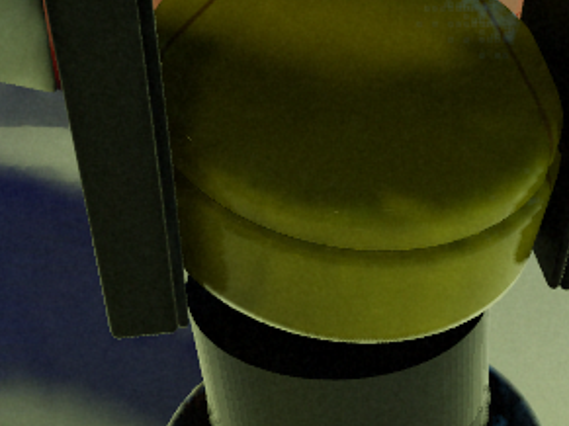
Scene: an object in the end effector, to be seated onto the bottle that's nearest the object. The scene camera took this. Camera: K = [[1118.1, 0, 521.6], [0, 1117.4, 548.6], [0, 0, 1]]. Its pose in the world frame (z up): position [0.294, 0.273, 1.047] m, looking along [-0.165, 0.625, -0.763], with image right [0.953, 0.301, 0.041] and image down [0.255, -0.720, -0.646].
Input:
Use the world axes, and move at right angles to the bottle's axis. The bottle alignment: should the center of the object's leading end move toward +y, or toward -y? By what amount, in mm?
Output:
-y, 3.6 mm
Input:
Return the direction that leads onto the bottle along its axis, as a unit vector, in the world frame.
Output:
[0.00, 0.00, -1.00]
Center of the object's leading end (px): [349, 194]
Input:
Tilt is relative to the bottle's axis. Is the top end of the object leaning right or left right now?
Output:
Right
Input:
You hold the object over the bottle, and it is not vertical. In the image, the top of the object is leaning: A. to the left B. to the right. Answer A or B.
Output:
B
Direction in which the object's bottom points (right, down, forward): [-0.19, 0.50, 0.85]
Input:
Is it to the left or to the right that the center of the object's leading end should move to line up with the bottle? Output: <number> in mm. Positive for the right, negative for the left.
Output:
-1.8
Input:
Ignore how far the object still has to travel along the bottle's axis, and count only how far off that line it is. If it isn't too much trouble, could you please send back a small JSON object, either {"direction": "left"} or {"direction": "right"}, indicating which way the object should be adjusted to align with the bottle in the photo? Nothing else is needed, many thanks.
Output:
{"direction": "left"}
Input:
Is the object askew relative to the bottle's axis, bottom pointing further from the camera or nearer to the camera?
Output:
Further
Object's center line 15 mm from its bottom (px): [359, 73]
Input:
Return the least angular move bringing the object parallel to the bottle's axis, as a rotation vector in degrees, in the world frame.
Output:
[-7, -11, 0]
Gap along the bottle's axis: 8.3 mm
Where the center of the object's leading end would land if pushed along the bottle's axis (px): [355, 261]
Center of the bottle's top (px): [340, 279]
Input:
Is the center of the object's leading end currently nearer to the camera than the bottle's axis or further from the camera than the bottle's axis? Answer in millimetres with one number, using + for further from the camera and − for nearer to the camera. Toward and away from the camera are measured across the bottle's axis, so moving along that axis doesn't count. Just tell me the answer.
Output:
3.1
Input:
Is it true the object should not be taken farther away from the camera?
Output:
Yes
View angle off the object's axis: 47°
